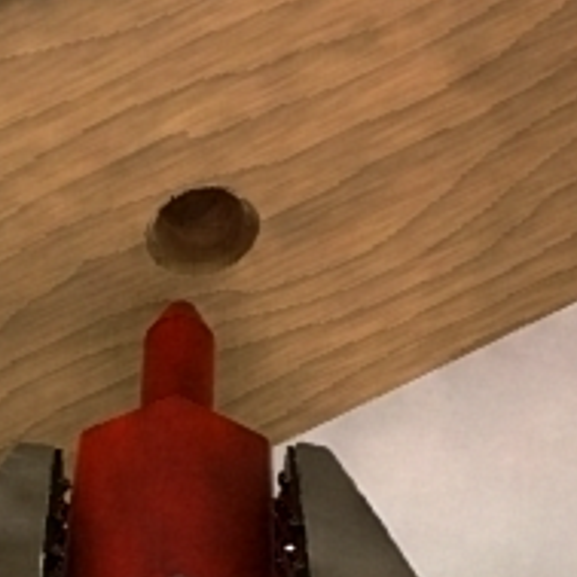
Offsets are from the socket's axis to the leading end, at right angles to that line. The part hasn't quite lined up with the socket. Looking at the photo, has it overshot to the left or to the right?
It has overshot to the left.

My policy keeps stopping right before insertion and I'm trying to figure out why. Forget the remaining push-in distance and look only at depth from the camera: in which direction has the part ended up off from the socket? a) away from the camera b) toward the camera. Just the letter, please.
a

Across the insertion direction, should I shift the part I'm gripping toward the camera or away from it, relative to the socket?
I should shift it toward the camera.

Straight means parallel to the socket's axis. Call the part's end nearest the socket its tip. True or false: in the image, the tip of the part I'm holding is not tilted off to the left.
True

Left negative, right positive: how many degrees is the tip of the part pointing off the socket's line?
11°

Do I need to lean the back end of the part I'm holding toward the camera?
No.

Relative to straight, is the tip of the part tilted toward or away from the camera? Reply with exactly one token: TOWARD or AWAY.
AWAY

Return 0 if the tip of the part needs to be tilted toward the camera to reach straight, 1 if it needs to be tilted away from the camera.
0
